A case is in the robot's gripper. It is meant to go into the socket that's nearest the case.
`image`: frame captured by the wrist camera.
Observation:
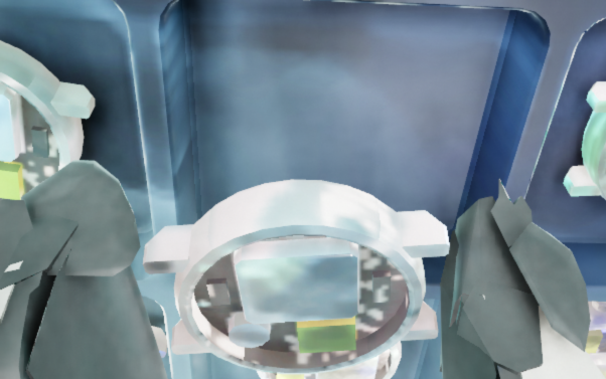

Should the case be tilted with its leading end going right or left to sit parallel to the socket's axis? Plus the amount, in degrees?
0 degrees

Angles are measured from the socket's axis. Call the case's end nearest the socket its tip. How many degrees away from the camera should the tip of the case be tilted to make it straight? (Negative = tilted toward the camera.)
4°

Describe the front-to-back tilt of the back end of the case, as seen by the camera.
Leaning away from the camera

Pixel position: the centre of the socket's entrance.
(343, 165)

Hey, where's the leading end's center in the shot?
(299, 259)

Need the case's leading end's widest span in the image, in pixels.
231 px

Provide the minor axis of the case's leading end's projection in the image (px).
153 px

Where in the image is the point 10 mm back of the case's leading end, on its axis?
(301, 310)

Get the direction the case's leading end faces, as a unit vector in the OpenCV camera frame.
[-0.05, -0.70, 0.72]

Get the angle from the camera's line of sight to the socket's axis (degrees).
38 degrees

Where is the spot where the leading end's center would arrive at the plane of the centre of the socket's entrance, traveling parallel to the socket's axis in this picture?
(297, 167)
